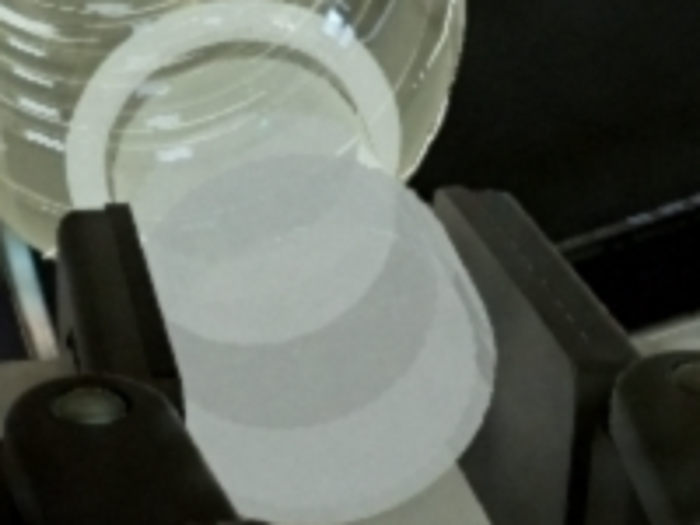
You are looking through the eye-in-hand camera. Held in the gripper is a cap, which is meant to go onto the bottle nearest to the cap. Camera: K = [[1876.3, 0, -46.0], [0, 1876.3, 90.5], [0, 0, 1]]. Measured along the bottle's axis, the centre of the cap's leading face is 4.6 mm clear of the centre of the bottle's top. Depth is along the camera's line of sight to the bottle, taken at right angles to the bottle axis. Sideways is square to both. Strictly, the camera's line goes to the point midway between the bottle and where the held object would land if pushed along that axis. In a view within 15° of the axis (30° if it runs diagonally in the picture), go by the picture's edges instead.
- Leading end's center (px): (291, 303)
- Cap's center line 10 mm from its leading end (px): (313, 362)
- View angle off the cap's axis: 31 deg
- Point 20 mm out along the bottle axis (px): (310, 358)
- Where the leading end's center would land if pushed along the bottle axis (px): (280, 276)

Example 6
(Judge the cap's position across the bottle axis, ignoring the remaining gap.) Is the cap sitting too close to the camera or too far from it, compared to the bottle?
Too far

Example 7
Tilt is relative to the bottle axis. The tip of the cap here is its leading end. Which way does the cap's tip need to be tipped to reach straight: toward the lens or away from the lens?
Toward the lens, by 4°.

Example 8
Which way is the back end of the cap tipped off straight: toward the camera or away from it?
The back end is tipped toward the camera.
